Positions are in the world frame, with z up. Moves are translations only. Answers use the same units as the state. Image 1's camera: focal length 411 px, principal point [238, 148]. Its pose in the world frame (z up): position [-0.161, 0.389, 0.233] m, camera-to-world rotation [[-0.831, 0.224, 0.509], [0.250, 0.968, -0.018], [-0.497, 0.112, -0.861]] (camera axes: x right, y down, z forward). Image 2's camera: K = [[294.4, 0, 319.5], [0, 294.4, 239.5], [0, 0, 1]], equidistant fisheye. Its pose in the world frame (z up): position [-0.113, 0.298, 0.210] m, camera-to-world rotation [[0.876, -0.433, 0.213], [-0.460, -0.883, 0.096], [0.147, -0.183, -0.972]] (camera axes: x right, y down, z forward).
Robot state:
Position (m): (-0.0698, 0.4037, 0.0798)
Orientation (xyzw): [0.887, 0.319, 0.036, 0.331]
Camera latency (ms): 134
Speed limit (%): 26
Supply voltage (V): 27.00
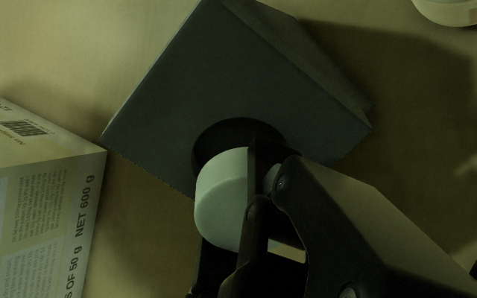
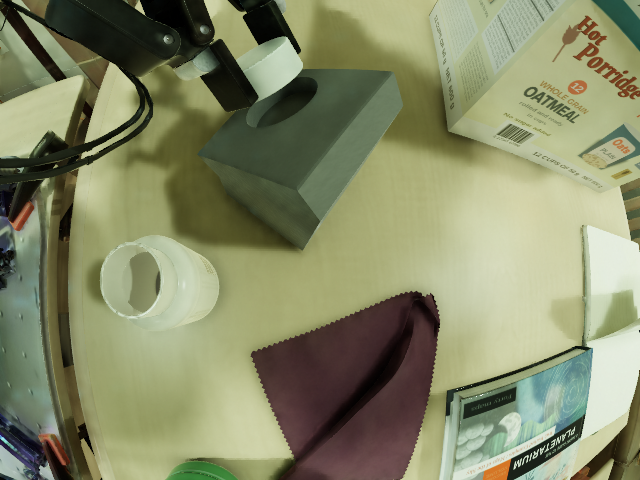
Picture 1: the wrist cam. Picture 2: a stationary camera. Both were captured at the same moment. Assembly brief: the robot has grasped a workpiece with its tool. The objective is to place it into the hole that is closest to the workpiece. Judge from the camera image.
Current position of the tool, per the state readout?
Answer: (-0.0698, 0.4037, 0.0798)
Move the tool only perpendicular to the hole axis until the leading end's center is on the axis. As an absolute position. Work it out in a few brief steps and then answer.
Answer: Now at (-0.0698, 0.4037, 0.0798)
Move by (-0.0005, -0.0058, 0.0035)
x: -0.0698 - 0.0005 = -0.0703
y: 0.4037 - 0.0058 = 0.3979
z: 0.0798 + 0.0035 = 0.0833
Answer: (-0.0703, 0.3979, 0.0833)
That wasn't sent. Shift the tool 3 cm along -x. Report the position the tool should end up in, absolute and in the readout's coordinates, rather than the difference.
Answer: (-0.0998, 0.4037, 0.0798)
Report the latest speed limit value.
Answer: 26%
